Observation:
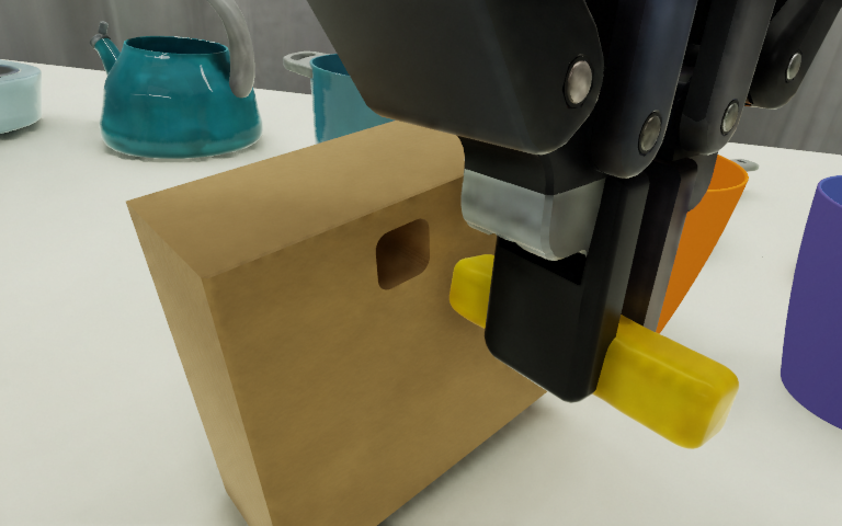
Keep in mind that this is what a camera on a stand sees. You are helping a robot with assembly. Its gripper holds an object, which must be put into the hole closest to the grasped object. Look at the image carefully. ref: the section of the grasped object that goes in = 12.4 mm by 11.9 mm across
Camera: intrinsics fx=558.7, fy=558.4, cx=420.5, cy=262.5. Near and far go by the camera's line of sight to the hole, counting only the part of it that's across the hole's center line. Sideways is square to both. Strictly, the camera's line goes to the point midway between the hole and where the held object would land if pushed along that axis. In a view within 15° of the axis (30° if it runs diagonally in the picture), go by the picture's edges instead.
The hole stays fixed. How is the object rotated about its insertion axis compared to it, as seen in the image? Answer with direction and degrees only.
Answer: clockwise 14 degrees
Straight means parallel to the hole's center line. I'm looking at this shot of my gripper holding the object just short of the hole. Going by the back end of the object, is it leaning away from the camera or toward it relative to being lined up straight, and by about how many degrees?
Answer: Toward the camera, 2°
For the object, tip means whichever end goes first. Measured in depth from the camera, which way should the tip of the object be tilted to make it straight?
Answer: Toward the camera
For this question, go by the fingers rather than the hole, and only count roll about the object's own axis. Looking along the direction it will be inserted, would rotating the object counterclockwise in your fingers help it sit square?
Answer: Yes
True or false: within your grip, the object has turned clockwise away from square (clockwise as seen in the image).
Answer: True
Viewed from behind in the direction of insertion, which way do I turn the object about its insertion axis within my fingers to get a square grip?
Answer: Anticlockwise
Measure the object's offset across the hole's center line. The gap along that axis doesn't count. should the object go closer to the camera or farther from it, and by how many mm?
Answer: closer to the camera, 8.8 mm
